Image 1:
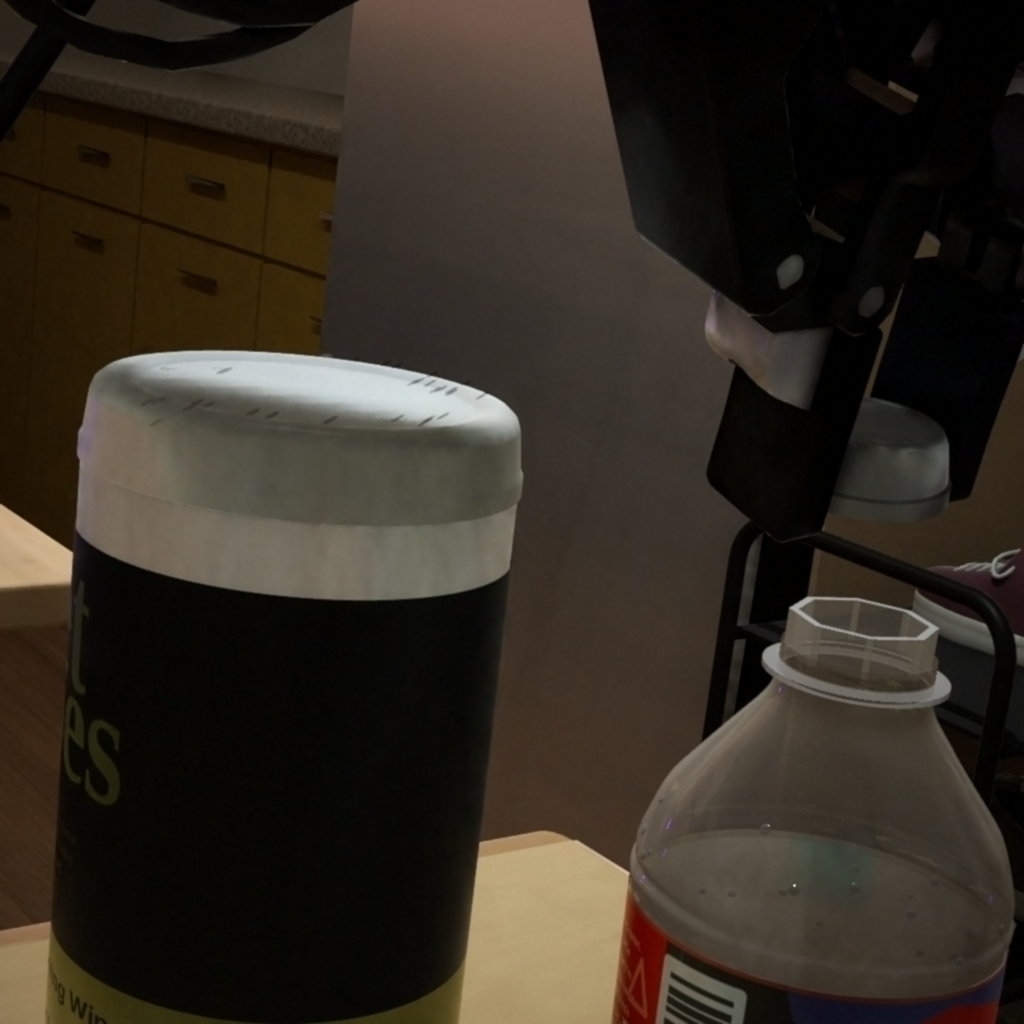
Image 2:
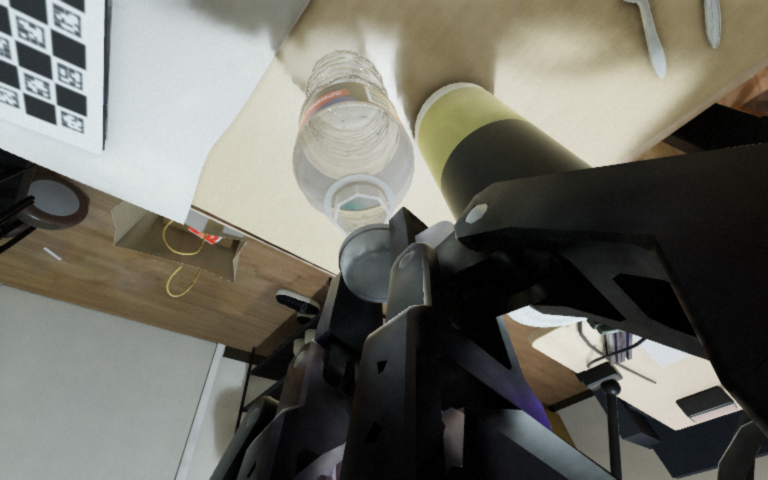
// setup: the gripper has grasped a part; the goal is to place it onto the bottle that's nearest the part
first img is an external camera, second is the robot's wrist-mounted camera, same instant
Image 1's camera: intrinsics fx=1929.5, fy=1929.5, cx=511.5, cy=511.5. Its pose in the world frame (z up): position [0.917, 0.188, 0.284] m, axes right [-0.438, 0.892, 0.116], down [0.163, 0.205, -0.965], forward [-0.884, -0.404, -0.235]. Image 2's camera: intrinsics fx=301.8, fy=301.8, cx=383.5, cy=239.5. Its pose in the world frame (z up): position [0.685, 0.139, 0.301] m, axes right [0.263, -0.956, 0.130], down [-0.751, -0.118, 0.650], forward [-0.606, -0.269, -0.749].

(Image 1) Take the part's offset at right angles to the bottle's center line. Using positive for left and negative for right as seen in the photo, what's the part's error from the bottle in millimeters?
+4.6 mm

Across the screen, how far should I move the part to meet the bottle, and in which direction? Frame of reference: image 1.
4.6 mm to the right

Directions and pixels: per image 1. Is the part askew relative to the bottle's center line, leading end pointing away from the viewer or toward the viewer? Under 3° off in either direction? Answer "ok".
Away

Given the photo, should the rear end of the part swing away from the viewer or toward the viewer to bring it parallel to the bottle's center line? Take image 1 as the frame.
Away

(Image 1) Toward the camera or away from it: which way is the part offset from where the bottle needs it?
Away

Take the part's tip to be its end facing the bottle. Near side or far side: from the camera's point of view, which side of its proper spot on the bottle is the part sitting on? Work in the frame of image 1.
Far side

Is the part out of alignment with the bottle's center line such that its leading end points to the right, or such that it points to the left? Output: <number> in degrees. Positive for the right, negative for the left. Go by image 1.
-1

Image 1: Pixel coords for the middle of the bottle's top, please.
(864, 617)

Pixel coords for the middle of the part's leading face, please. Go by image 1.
(857, 485)

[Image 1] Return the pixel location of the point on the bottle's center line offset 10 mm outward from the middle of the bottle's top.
(873, 559)

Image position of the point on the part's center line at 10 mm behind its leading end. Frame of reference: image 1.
(867, 429)

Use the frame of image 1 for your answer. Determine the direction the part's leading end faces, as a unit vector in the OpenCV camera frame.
[-0.10, 0.91, 0.40]

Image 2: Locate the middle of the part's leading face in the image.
(378, 257)

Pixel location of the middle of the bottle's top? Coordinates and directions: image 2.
(361, 218)

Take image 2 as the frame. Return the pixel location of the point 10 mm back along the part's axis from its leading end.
(381, 273)

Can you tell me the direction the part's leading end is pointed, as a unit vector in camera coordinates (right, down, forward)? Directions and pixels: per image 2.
[-0.11, -0.51, 0.85]

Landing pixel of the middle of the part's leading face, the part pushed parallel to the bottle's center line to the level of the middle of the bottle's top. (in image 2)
(372, 223)

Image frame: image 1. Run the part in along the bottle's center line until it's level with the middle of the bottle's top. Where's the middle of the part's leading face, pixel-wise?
(837, 607)
